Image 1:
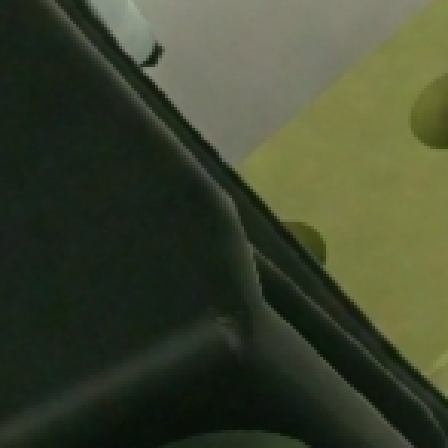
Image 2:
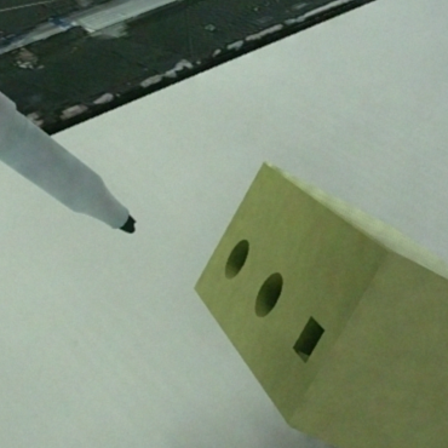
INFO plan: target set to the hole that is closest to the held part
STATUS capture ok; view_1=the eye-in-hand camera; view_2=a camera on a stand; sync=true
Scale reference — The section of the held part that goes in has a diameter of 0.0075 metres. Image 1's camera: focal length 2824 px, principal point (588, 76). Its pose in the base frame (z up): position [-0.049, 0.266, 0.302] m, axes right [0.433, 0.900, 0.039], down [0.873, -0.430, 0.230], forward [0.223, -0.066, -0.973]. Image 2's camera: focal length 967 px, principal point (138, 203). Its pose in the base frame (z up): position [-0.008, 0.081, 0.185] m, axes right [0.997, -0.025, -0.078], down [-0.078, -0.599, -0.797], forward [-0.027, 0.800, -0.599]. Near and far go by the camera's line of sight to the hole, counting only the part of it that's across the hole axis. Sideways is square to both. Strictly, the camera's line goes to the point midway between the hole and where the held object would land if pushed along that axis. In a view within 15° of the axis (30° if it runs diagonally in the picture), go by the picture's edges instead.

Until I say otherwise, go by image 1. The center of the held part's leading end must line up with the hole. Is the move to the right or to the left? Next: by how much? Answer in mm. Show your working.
Leading end at (152, 60), hole at (277, 264)
Gap along the axis ≈ 29.2 mm
Pushed straight in, it lands at (285, 260)
Its miss has a component of 8.3 px to the right
Scale that way ≈ 11.29 px/mm
Offset = 8.3 / 11.29 = 0.7 mm
=> left, 0.7 mm
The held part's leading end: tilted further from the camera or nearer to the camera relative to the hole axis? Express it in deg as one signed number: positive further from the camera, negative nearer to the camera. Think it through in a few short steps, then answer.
If it were straight, the held part would be seen about 47° from end-on
It's seen about 34° from end-on
Its back end leans 47 - 34 = 13° nearer to the camera, so its leading end points further from the camera
=> +13
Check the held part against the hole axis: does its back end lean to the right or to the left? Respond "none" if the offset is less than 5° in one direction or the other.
left
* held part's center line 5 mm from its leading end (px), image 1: (125, 38)
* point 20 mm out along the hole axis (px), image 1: (189, 131)
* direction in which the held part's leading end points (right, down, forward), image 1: [0.30, 0.35, 0.89]
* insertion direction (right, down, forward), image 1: [0.29, 0.61, 0.74]
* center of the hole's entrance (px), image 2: (268, 294)
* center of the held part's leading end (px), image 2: (135, 230)
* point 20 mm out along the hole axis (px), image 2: (178, 252)
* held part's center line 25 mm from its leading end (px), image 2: (33, 154)
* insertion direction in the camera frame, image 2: [0.86, 0.42, 0.28]
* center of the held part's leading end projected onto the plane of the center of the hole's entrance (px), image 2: (267, 292)
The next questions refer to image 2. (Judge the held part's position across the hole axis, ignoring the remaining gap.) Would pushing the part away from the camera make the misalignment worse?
Yes
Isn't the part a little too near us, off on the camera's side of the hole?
No
